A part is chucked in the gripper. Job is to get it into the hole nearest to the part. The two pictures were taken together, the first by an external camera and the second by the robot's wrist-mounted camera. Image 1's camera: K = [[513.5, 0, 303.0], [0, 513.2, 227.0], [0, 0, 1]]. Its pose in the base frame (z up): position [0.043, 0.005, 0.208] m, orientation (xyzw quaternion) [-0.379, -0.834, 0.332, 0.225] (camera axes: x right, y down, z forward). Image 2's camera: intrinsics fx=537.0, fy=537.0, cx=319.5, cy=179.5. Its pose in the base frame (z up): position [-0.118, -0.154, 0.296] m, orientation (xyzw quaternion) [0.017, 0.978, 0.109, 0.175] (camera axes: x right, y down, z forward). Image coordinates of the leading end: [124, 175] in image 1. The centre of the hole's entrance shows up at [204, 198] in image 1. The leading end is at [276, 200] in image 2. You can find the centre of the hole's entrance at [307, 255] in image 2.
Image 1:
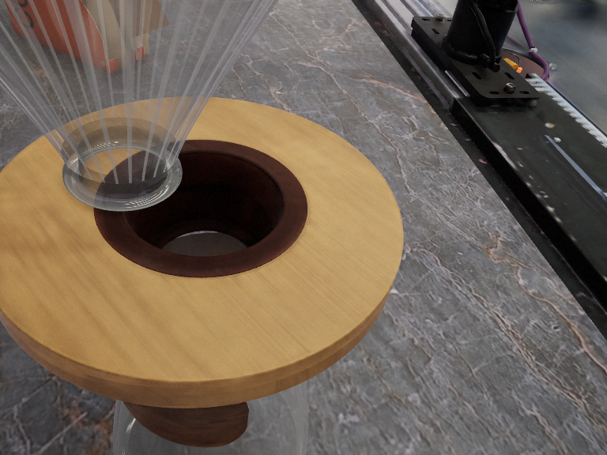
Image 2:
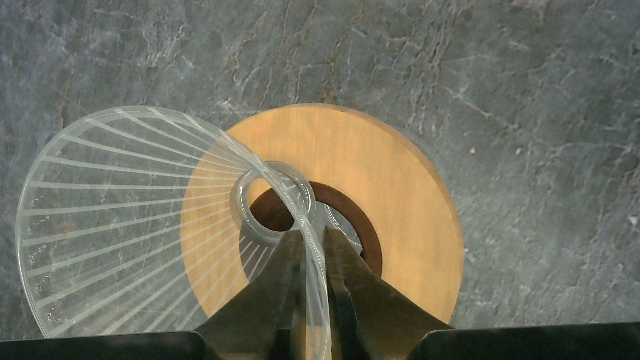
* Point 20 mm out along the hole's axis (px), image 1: [204, 141]
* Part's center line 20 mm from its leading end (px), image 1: [119, 117]
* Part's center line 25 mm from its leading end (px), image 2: [248, 221]
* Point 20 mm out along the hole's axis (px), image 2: [287, 274]
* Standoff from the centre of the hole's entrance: 1.3 mm
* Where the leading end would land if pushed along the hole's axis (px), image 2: [278, 200]
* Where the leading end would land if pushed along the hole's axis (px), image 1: [125, 178]

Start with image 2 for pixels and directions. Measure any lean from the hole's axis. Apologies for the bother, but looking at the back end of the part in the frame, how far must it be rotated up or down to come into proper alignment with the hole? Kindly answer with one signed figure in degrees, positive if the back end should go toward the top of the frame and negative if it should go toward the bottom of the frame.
+2°

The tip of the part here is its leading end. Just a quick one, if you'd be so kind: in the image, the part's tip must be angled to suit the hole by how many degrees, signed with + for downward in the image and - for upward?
+2°

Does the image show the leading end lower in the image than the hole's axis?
No

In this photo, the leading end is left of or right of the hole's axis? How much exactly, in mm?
12.3 mm left
